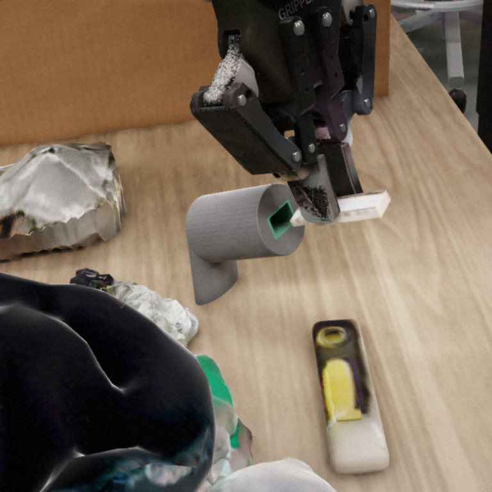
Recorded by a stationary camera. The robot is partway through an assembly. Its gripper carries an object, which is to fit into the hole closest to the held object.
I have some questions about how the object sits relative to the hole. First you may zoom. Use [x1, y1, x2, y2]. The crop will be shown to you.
[230, 160, 350, 280]
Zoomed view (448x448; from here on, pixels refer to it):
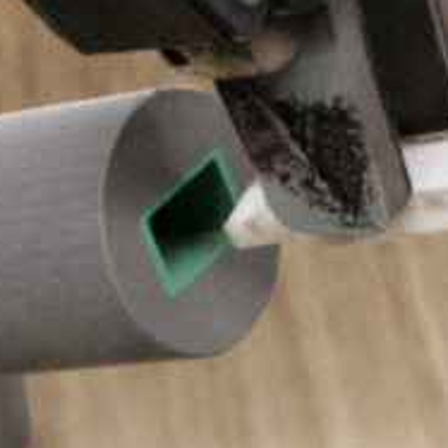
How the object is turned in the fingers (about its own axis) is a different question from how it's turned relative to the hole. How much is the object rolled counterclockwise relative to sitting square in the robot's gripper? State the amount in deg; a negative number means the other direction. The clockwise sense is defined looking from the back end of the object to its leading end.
12.3
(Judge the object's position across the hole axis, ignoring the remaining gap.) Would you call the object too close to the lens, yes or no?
No
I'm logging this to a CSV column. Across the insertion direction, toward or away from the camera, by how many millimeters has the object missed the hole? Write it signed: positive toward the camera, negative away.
-2.9
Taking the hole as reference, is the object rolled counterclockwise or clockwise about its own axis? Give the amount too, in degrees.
14.7° counterclockwise
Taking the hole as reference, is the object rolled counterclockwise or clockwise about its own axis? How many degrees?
14.7° counterclockwise
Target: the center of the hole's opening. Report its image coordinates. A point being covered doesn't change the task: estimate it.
(194, 221)
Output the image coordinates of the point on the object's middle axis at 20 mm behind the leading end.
(352, 197)
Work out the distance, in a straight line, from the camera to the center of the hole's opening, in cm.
49.0 cm
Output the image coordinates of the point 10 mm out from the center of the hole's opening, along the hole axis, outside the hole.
(246, 214)
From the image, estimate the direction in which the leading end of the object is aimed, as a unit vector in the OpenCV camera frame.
[-0.73, 0.09, 0.68]
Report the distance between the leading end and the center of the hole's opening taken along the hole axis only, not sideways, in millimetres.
7.5
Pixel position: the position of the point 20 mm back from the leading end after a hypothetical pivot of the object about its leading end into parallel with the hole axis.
(352, 198)
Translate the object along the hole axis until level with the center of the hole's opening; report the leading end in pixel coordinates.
(206, 217)
